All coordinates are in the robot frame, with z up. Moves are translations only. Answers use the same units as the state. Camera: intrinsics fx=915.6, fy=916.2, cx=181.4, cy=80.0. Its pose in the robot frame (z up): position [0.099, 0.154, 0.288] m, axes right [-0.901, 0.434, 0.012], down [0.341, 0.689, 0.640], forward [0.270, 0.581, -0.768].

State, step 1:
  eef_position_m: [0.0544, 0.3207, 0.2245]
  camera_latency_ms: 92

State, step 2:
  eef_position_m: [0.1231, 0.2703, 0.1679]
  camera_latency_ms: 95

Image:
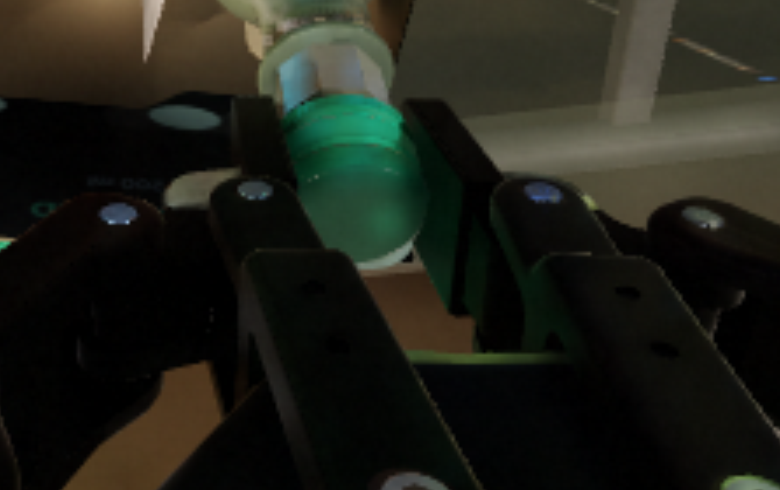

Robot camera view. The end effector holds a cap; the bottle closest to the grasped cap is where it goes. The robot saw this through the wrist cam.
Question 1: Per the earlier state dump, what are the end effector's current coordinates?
[0.1231, 0.2703, 0.1679]
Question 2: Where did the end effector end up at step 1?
[0.0544, 0.3207, 0.2245]
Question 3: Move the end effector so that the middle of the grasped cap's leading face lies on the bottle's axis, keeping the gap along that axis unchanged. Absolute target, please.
[0.1230, 0.2720, 0.1679]
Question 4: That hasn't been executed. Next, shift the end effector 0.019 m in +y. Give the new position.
[0.1231, 0.2893, 0.1679]
